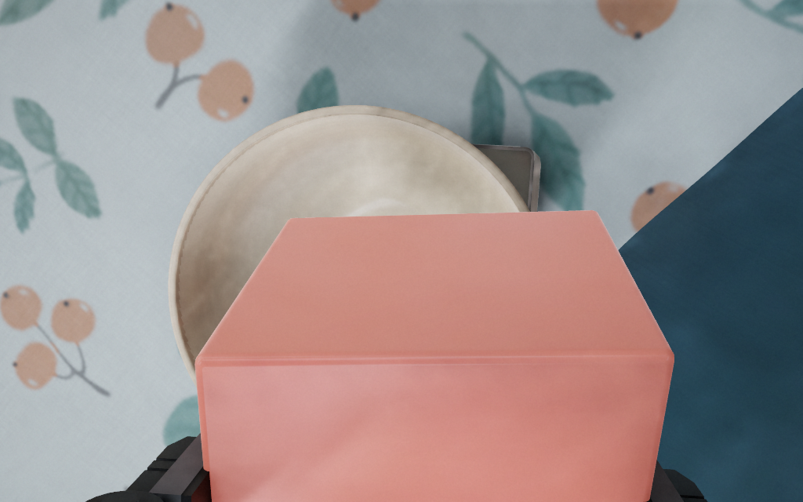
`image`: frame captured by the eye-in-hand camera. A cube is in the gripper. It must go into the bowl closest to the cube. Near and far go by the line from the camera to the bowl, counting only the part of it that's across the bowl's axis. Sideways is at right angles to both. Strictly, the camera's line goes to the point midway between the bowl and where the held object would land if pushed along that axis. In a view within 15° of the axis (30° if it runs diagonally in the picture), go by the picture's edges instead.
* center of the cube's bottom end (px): (433, 354)
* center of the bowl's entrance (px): (355, 305)
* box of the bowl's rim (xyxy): [177, 115, 544, 479]
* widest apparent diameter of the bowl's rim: 373 px
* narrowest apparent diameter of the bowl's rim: 357 px
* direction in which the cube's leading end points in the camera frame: [0.07, -0.36, 0.93]
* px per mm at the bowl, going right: 3.3
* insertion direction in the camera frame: [0.12, -0.19, 0.97]
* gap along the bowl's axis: 37.6 mm
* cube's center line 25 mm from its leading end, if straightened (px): (424, 391)
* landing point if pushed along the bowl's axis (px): (443, 312)

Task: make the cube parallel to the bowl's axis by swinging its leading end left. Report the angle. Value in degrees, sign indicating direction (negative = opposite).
-7

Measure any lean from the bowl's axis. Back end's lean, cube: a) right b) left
a

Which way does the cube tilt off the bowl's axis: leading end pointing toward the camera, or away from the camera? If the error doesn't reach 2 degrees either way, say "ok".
toward

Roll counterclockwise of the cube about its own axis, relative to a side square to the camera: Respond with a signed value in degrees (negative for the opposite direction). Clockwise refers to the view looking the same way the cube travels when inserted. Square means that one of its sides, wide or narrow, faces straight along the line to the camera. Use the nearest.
1

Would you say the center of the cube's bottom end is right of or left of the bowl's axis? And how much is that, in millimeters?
24.7 mm right
